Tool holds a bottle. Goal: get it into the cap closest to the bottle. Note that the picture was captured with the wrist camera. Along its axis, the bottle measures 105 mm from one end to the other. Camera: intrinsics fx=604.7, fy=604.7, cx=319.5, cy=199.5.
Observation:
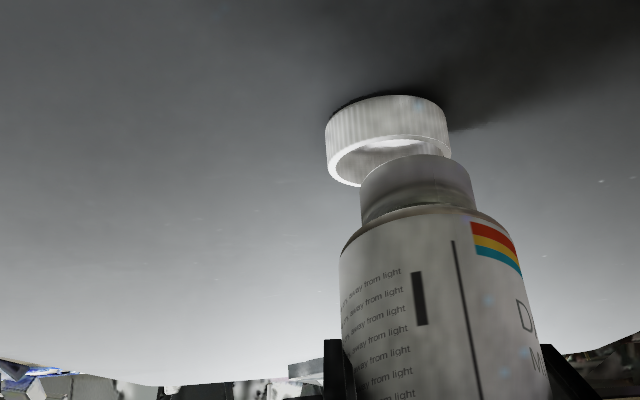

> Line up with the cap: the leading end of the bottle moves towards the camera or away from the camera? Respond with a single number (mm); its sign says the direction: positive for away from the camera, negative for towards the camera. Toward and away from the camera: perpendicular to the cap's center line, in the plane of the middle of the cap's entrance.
0.2
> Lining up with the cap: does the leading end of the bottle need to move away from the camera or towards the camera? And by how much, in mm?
Away, 0.2 mm
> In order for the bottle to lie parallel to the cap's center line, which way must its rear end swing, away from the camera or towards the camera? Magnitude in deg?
Away, 15.7°
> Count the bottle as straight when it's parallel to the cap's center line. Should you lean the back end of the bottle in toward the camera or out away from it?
away
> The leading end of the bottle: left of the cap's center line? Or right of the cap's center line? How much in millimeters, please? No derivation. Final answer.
Right, 7.0 mm
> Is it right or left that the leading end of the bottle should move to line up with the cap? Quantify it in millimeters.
Left, 7.0 mm
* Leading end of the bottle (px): [414, 190]
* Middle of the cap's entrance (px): [389, 164]
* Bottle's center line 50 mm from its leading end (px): [436, 339]
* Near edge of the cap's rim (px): [384, 140]
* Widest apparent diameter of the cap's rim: 109 px
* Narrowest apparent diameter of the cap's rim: 45 px
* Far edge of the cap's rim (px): [392, 184]
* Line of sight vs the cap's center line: 65.7°
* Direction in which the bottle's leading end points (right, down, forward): [-0.02, -0.80, 0.60]
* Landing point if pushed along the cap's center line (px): [410, 161]
